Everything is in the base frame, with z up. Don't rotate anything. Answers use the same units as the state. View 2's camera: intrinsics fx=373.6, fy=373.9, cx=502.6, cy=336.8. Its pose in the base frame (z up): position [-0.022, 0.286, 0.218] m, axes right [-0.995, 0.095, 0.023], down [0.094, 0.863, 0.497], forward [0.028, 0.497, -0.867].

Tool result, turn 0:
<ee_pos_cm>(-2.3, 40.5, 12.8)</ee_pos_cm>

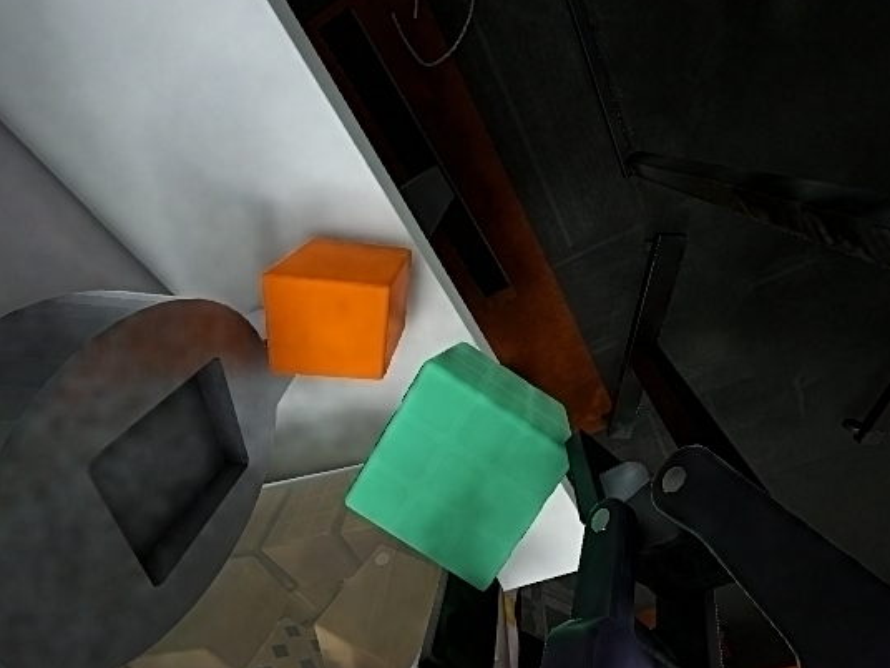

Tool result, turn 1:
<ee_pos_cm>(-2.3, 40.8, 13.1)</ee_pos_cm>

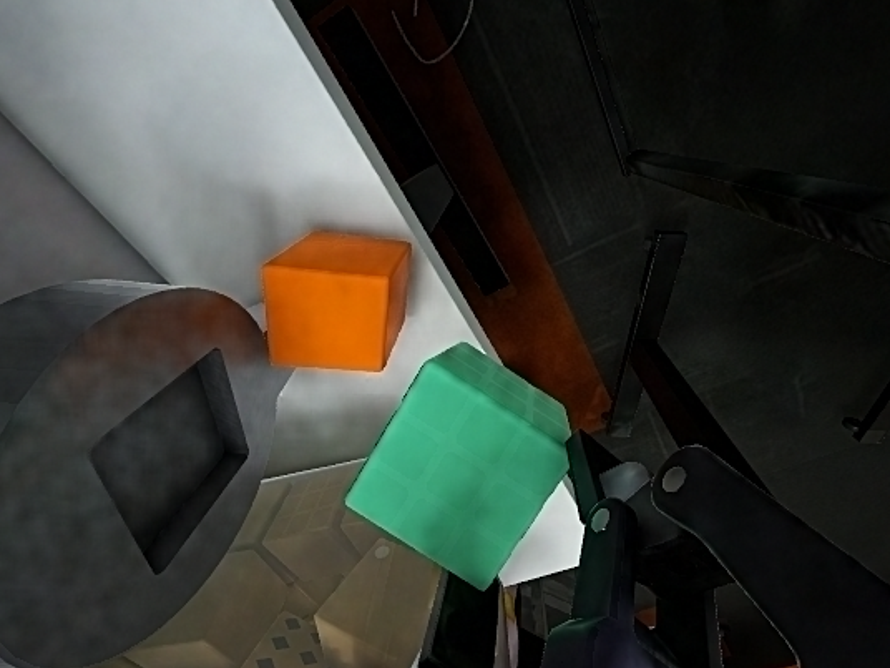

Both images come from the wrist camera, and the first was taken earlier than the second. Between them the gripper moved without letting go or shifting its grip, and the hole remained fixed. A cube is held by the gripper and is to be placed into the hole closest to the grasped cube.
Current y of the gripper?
40.8 cm
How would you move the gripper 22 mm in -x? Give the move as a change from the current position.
(-2.2, 0.0, 0.0)
